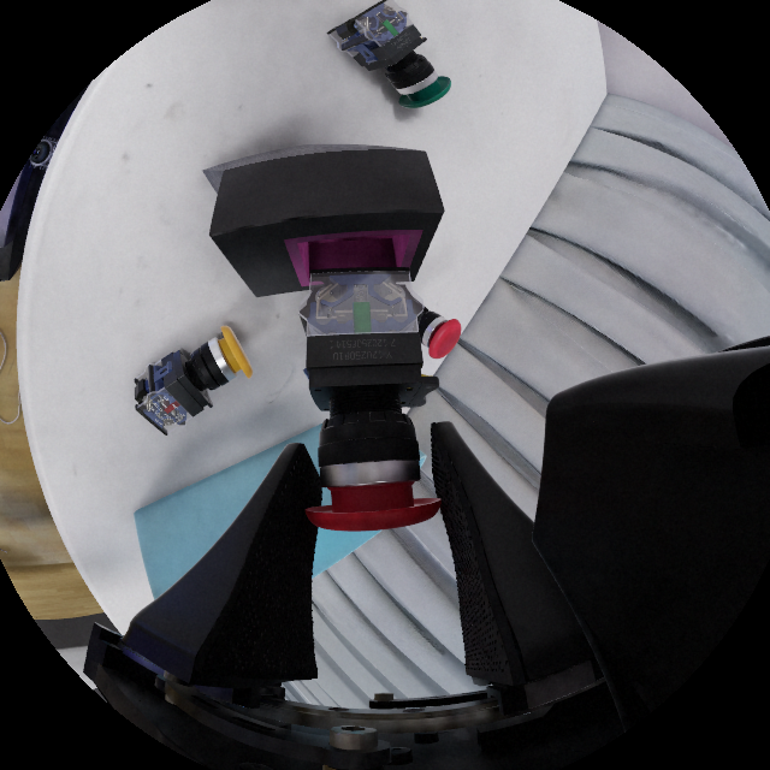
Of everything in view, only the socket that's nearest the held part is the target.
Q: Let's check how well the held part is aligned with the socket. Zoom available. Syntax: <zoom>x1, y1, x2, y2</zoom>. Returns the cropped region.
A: <zoom>100, 170, 540, 610</zoom>
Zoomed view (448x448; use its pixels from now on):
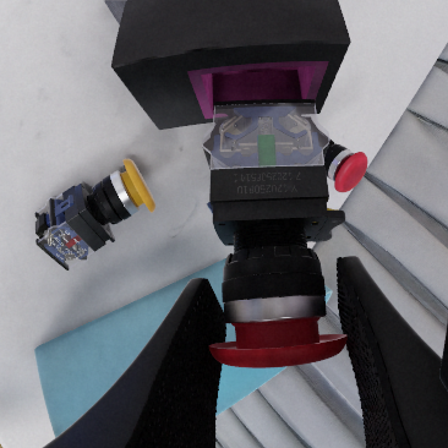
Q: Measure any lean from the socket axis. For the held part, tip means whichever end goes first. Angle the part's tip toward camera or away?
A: toward
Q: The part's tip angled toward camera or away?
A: away
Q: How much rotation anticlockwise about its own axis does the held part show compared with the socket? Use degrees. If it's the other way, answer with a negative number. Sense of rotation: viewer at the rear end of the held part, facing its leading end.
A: 0
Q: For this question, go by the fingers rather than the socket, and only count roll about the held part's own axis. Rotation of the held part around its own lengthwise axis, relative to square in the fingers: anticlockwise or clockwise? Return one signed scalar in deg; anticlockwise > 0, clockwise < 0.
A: -11
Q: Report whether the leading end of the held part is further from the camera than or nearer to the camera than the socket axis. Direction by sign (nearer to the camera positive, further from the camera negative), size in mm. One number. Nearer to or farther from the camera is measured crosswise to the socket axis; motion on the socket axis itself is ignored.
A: 1
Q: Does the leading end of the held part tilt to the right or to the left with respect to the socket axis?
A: right
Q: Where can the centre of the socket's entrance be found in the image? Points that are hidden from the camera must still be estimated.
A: x=258, y=91
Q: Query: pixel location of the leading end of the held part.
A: x=264, y=126
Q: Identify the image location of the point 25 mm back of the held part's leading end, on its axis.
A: x=267, y=190
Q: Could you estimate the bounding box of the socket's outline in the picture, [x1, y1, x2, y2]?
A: [200, 66, 316, 114]
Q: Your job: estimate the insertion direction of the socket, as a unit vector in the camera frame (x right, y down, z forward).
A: [-0.12, -0.99, 0.10]
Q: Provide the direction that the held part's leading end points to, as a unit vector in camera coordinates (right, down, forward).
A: [-0.07, -0.94, 0.32]
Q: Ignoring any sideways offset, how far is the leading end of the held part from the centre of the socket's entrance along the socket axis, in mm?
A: 15 mm
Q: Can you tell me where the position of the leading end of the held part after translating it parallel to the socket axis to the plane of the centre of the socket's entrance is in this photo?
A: x=260, y=90
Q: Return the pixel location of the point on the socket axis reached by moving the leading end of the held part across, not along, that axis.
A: x=262, y=127
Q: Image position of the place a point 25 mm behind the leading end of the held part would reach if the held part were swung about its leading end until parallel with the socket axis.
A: x=271, y=194
